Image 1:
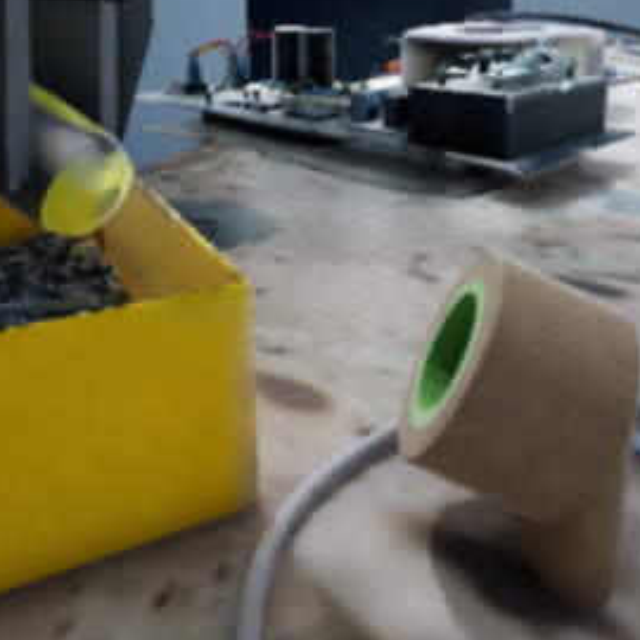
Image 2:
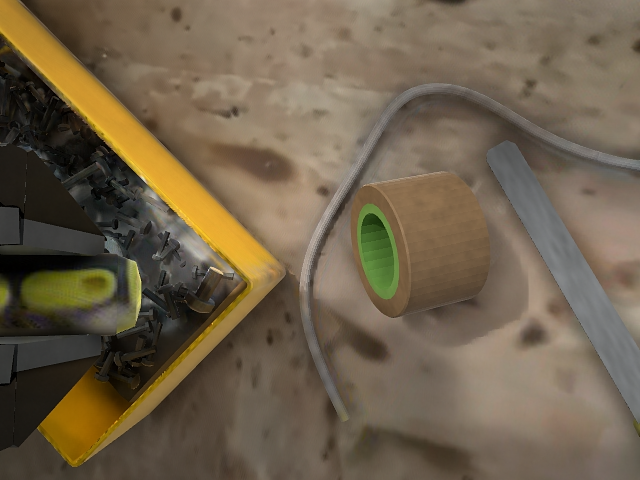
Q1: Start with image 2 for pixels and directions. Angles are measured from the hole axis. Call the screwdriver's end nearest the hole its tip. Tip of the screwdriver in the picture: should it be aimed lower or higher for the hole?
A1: higher
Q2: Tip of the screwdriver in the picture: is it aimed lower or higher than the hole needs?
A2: lower
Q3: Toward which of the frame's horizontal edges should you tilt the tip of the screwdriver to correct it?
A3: Toward the top edge
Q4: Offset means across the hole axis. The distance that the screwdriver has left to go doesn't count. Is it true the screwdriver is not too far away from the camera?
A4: No
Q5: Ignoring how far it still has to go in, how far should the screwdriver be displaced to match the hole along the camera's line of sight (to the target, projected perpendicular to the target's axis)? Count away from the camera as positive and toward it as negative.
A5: -3 mm
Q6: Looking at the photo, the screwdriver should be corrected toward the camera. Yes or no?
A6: Yes
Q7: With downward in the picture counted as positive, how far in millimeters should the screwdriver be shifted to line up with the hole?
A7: +2 mm
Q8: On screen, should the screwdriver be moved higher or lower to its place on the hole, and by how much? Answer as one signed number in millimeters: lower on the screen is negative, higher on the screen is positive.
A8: -2 mm
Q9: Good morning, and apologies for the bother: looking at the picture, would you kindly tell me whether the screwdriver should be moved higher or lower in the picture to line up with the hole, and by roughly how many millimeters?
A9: Lower, by 2 mm
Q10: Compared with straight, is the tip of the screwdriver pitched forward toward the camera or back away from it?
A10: The tip is pitched back away from the camera.
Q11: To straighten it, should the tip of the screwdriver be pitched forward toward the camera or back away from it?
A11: The tip should be pitched forward toward the camera.
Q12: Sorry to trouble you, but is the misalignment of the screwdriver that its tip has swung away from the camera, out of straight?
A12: Yes
